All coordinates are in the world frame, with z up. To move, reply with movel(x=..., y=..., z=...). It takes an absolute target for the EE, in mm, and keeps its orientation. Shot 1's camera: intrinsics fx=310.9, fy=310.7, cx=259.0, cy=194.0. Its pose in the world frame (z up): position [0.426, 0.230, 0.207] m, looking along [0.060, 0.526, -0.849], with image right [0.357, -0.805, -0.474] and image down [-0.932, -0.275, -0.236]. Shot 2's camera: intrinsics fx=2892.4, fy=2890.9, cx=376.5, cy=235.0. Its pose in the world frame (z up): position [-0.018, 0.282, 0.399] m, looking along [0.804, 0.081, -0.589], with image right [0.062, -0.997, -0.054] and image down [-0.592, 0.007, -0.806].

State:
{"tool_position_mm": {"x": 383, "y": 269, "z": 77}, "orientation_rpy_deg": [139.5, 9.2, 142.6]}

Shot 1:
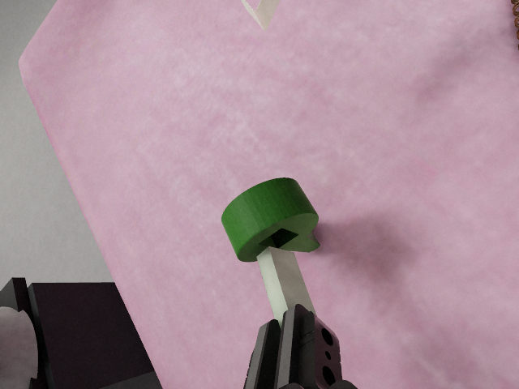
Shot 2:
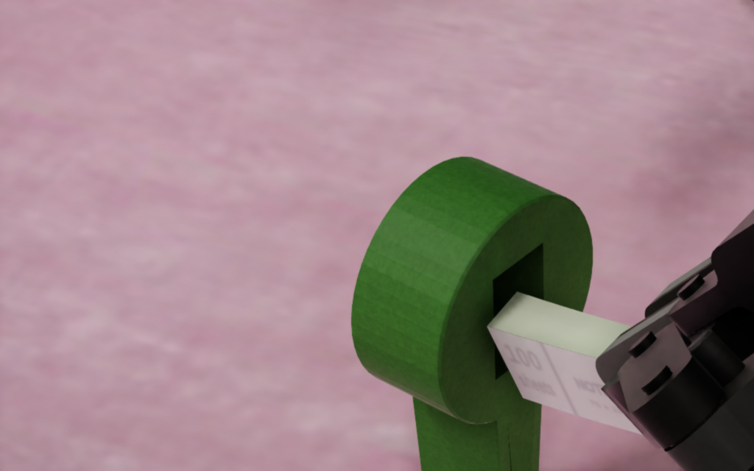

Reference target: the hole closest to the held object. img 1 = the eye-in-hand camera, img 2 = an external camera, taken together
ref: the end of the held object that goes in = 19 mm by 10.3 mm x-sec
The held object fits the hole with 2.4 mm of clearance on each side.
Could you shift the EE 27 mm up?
movel(x=383, y=269, z=104)
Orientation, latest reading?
[139.5, 9.2, 142.6]
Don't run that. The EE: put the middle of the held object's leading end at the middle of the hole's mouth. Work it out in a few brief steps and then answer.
Now at {"x": 383, "y": 269, "z": 77}
Move by {"x": 8, "y": 0, "z": 2}
x: 383 + 8 = 391
y: 269 + 0 = 269
z: 77 + 2 = 79
=> movel(x=391, y=269, z=79)
